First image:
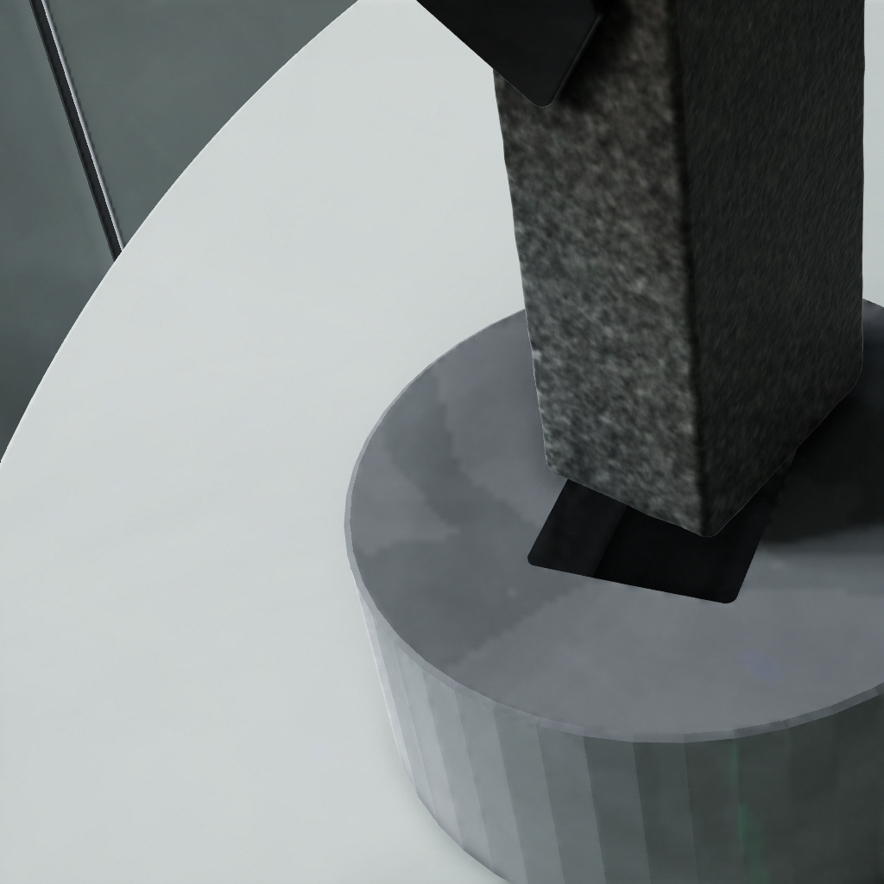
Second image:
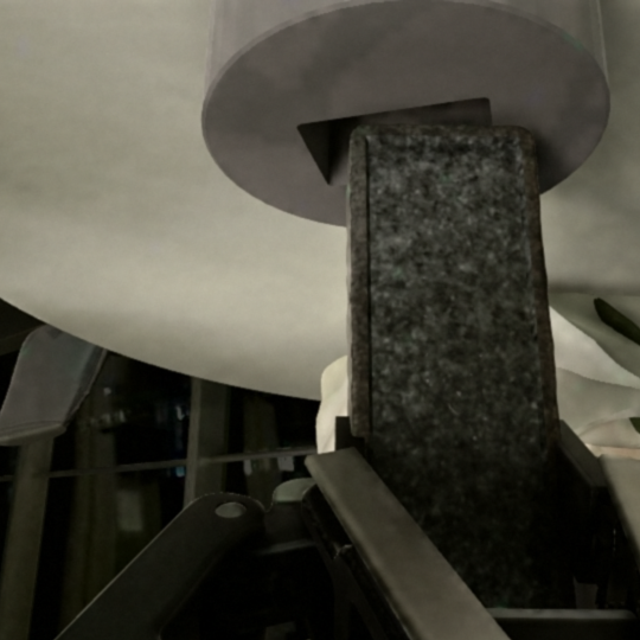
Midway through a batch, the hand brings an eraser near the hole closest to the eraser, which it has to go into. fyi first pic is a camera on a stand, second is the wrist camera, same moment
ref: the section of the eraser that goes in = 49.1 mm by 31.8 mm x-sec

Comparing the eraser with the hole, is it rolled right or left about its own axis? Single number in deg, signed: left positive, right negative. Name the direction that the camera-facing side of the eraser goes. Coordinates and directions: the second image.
-16.0
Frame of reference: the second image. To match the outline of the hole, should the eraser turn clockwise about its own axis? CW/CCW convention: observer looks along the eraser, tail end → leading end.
No
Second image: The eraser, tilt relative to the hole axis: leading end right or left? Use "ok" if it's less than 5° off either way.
ok
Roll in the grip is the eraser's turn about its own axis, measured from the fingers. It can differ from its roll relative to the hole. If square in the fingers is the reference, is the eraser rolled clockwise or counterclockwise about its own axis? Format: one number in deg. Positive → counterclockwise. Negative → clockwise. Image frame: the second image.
0.3
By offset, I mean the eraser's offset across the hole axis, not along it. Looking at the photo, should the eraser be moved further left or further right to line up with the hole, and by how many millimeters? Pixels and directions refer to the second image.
Further left, 9 mm
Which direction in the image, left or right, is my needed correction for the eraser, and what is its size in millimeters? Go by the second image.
Left, 9 mm
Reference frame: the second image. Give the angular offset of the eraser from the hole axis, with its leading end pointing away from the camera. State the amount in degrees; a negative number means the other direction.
-0.1
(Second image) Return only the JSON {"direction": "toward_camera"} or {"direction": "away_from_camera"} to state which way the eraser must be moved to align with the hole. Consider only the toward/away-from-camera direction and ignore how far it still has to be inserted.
{"direction": "toward_camera"}
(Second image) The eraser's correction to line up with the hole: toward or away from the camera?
Toward
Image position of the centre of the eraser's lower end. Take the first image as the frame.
[707, 431]
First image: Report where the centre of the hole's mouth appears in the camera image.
[677, 474]
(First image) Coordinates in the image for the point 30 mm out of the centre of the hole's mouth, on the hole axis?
[664, 331]
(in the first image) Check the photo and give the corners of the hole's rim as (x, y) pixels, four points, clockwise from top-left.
[628, 361], [821, 390], [733, 605], [522, 564]
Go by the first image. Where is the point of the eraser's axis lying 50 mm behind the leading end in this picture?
[691, 178]
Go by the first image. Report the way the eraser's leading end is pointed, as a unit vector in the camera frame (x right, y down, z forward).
[0.14, 0.75, 0.64]
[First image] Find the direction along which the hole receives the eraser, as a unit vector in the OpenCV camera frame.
[0.15, 0.74, 0.65]
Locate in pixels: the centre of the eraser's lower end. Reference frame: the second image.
[432, 154]
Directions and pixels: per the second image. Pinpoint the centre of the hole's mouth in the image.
[399, 146]
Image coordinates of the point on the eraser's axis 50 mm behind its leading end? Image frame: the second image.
[440, 321]
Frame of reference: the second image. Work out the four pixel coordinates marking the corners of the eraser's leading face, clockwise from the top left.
[355, 120], [528, 121], [498, 182], [350, 181]
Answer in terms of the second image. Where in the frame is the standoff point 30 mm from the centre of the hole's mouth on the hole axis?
[400, 243]
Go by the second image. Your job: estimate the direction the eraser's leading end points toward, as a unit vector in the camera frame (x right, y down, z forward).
[0.00, -0.96, 0.28]
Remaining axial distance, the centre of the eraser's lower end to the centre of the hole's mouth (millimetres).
2 mm
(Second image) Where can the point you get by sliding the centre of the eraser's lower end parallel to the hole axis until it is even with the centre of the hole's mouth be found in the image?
[432, 147]
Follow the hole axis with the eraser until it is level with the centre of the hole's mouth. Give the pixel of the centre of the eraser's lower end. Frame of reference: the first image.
[708, 441]
